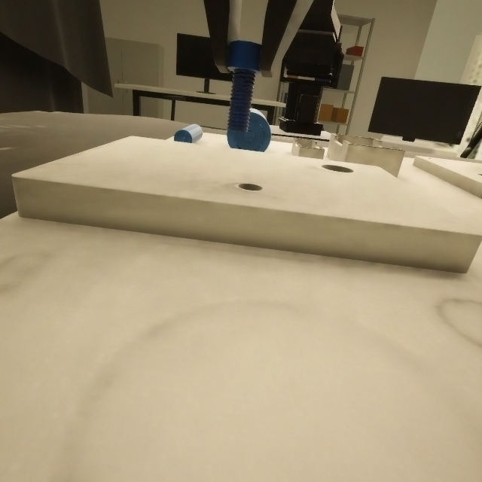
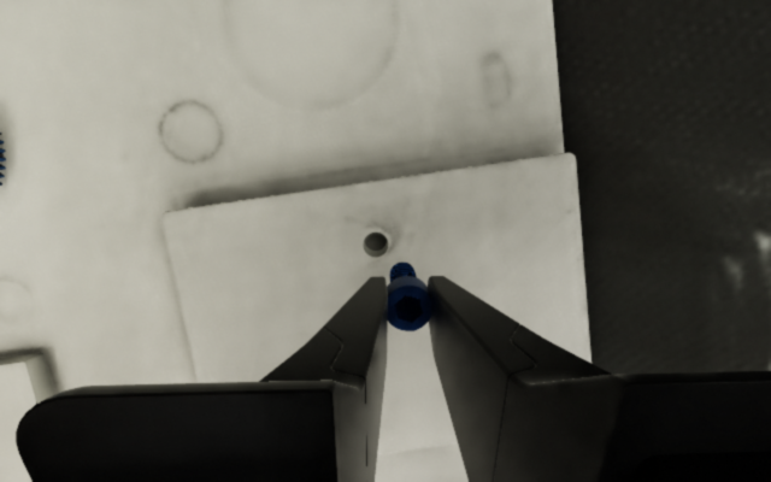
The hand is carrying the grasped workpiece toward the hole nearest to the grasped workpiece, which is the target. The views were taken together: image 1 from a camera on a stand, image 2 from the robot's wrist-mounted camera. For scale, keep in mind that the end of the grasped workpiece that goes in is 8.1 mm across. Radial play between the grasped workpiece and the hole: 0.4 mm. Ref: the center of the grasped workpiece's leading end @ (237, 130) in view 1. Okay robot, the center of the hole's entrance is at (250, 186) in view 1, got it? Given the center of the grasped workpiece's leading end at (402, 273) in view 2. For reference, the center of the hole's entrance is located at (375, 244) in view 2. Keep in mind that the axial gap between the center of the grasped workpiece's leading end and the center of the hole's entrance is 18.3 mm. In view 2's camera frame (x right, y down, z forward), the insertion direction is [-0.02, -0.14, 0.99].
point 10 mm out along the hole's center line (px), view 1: (253, 159)
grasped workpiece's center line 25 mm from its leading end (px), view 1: (246, 55)
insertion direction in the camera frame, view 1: [-0.11, 0.90, 0.41]
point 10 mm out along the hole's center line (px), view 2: (375, 249)
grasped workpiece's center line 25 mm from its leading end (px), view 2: (408, 304)
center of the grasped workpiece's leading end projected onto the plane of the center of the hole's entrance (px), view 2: (398, 262)
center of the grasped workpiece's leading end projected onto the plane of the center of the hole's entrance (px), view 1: (232, 179)
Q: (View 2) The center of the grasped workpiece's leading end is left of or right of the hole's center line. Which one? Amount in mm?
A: right, 8.5 mm
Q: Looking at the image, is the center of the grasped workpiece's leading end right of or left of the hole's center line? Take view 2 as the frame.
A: right
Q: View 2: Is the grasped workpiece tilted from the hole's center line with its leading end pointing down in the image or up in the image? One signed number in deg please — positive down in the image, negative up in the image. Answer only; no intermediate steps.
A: -6
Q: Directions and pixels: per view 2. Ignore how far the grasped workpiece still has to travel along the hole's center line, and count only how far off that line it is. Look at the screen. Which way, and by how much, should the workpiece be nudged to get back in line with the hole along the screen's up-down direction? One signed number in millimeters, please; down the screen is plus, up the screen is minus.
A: -6.7 mm
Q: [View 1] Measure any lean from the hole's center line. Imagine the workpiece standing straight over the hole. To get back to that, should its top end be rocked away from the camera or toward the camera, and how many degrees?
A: Toward the camera, 6 degrees.
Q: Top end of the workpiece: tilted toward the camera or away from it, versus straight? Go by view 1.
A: Away
